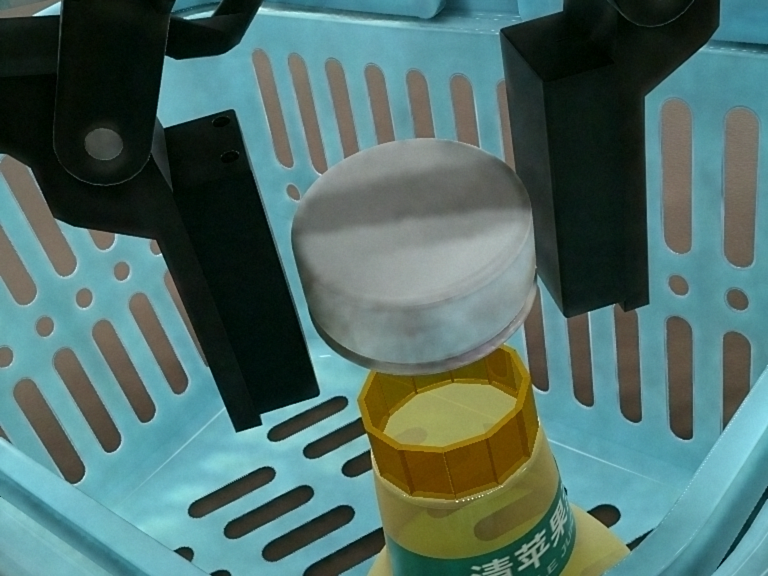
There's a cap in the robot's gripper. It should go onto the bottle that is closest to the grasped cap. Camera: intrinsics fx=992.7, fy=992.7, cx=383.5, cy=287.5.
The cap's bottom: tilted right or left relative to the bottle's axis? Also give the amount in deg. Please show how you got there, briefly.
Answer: Bottom at (421, 285)
10 mm back along its center line: (413, 243)
If it were straight, that would be at (409, 236)
The difference has a component of 3.0 px right
At about 6.14 px/mm, that's 3.0 / 6.14 = 0.5 mm
Its upper end leans asin(0.5 / 10) = 3° that way, so its bottom points left
Answer: Left, 3 deg
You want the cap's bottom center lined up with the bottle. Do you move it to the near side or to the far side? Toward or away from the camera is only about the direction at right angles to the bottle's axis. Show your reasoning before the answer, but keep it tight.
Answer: Bottom at (421, 285), bottle at (442, 388)
Gap along the axis ≈ 27.4 mm
Pushed straight on, it lands at (450, 402)
Its miss has a component of 15.0 px to the near side
Scale that way ≈ 3.59 px/mm
Offset = 15.0 / 3.59 = 4.2 mm
Answer: Far side
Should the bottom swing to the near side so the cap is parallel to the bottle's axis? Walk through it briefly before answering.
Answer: Bottom at (421, 285)
10 mm back along its center line: (413, 243)
If it were straight, that would be at (409, 236)
The difference has a component of 6.8 px to the near side
At about 3.31 px/mm, that's 6.8 / 3.31 = 2.1 mm
Its upper end leans asin(2.1 / 10) = 12° that way, so its bottom points to the far side
Answer: Yes
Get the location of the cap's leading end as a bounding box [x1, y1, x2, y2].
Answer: [308, 206, 537, 377]
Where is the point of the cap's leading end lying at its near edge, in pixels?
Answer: (442, 374)
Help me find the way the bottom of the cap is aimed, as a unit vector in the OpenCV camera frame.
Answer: [0.14, 0.67, 0.73]
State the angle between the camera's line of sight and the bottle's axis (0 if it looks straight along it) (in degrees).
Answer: 49 deg
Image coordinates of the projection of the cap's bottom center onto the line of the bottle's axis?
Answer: (413, 272)
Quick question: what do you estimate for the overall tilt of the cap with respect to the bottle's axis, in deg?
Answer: 12 deg
